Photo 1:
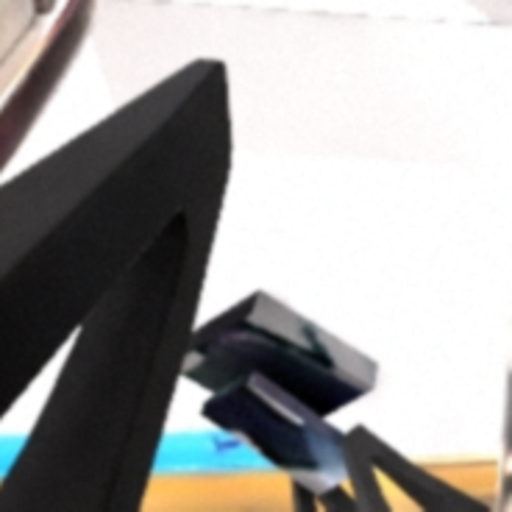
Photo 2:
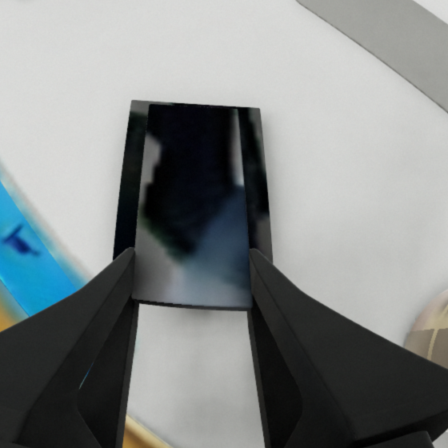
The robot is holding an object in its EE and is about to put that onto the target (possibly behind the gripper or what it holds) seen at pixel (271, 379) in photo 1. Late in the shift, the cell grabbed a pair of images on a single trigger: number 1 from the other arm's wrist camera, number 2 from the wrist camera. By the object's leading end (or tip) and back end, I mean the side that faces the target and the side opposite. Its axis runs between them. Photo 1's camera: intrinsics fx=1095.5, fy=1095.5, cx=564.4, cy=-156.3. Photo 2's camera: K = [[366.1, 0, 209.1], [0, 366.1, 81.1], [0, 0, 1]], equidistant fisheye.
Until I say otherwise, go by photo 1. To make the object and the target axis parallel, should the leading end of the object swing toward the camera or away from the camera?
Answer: Toward

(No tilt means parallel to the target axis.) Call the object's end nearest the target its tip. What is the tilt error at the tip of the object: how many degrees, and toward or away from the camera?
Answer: 3° away from the camera

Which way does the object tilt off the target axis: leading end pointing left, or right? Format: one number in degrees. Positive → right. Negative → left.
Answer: 5

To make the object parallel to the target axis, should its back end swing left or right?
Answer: Right

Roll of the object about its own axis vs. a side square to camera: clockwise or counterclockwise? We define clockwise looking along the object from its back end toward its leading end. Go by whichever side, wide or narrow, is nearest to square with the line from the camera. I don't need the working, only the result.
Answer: Clockwise

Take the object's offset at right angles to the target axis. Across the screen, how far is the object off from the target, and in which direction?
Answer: 13.2 mm to the right

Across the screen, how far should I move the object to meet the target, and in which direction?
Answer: 13.2 mm to the left

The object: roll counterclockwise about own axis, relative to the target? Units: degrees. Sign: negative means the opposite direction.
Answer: 1

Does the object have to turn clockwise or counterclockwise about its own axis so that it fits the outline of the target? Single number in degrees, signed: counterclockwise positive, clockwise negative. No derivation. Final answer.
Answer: -1

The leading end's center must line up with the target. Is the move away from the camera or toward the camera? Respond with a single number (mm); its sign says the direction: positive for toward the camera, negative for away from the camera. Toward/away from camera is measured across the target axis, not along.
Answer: 7.2
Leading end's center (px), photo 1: (289, 426)
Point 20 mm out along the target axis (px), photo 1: (261, 418)
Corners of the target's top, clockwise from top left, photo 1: (167, 368), (247, 310), (373, 390), (293, 441)
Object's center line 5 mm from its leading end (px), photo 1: (286, 435)
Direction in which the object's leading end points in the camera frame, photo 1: [0.06, -0.41, 0.91]
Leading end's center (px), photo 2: (192, 202)
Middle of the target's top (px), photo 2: (192, 180)
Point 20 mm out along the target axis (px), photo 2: (191, 158)
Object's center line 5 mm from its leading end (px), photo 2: (192, 196)
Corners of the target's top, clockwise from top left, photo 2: (131, 99), (260, 101), (272, 277), (108, 272)
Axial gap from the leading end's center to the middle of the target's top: 16.7 mm
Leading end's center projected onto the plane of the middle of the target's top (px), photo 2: (193, 217)
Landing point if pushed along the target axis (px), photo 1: (296, 393)
